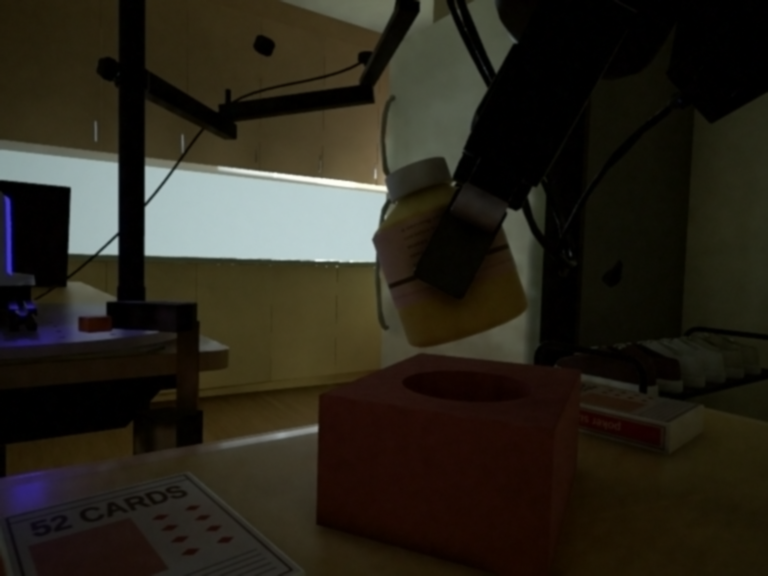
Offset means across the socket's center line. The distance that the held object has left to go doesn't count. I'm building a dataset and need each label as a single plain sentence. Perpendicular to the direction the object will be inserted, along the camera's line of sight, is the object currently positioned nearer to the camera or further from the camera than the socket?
It is positioned nearer to the camera.
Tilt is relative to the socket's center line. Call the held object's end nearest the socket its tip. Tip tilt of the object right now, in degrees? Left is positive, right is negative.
-21°
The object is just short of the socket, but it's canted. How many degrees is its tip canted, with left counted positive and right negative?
-21°
